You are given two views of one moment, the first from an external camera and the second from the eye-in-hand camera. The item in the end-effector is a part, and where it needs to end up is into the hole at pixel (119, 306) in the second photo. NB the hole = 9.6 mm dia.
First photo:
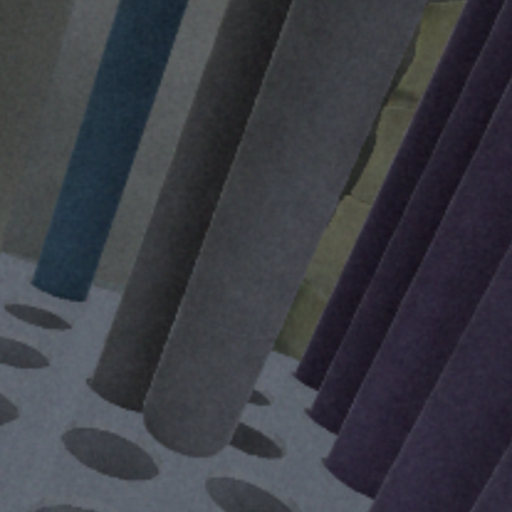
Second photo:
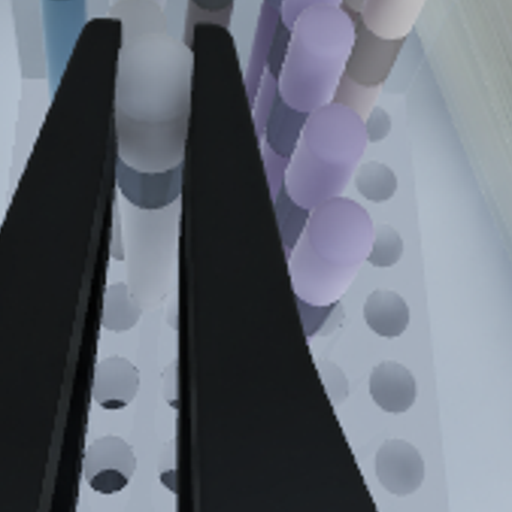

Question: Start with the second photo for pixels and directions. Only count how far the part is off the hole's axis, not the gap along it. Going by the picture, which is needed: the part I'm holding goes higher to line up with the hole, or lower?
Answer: lower
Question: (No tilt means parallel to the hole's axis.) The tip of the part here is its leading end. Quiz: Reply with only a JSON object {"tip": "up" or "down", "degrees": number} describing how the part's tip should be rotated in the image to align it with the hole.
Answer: {"tip": "down", "degrees": 8}
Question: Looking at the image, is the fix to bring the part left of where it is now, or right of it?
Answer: The fix is to bring it left.
